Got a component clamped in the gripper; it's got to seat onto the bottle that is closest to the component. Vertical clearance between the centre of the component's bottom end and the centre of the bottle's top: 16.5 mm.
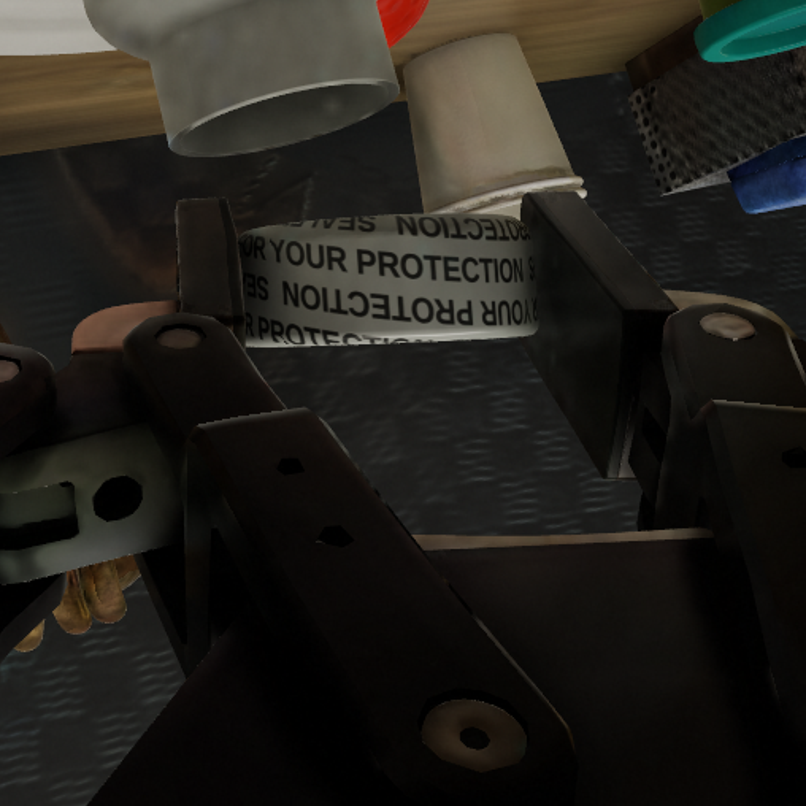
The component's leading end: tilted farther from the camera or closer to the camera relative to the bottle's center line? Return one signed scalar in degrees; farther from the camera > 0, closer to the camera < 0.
-3
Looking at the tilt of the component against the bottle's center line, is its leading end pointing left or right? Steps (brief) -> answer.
Leading end at (375, 227)
10 mm back along its center line: (380, 301)
If it were straight, that would be at (394, 299)
The difference has a component of 13.9 px left
At about 7.63 px/mm, that's 13.9 / 7.63 = 1.8 mm
Its rear end leans asin(1.8 / 10) = 10° that way, so its leading end points right
So: right
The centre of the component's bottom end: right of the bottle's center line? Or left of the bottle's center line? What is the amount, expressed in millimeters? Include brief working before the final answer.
Leading end at (375, 227), bottle at (284, 121)
Gap along the axis ≈ 16.5 mm
Pushed straight on, it lands at (345, 111)
Its miss has a component of 62.0 px right
Scale that way ≈ 7.4 px/mm
Offset = 62.0 / 7.4 = 8.4 mm
So: right, 8.4 mm
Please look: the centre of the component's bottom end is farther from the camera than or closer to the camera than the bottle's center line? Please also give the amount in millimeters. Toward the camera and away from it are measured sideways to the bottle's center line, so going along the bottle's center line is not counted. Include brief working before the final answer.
Leading end at (375, 227), bottle at (284, 121)
Gap along the axis ≈ 16.5 mm
Pushed straight on, it lands at (345, 111)
Its miss has a component of 5.3 px farther from the camera
Scale that way ≈ 1.61 px/mm
Offset = 5.3 / 1.61 = 3.3 mm
So: farther, 3.3 mm
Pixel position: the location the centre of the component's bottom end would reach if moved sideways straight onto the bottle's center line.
(313, 238)
